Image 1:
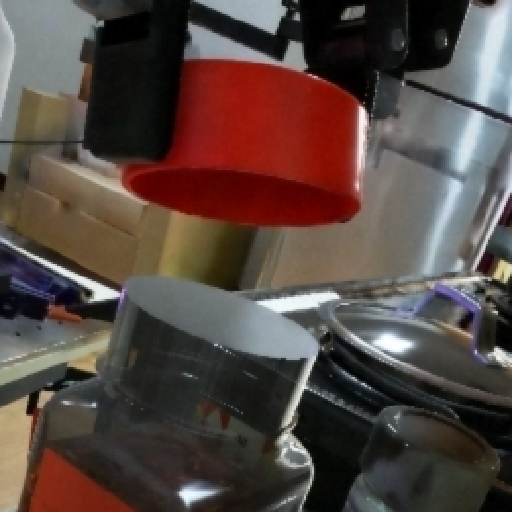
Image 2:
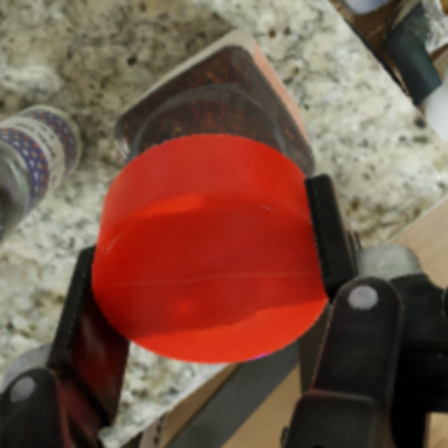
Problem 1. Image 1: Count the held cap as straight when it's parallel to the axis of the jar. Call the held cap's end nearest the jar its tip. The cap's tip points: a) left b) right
b

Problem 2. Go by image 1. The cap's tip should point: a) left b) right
a

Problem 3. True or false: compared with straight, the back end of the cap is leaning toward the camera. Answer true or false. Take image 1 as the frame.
false

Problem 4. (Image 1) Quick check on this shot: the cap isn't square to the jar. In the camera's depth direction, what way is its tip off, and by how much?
Toward the camera, 19°

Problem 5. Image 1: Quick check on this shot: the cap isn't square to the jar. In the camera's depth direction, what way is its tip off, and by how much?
Toward the camera, 19°

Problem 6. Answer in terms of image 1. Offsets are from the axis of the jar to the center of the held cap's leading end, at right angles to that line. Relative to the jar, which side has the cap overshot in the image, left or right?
Left

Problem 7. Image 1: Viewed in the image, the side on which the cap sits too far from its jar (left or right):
Left
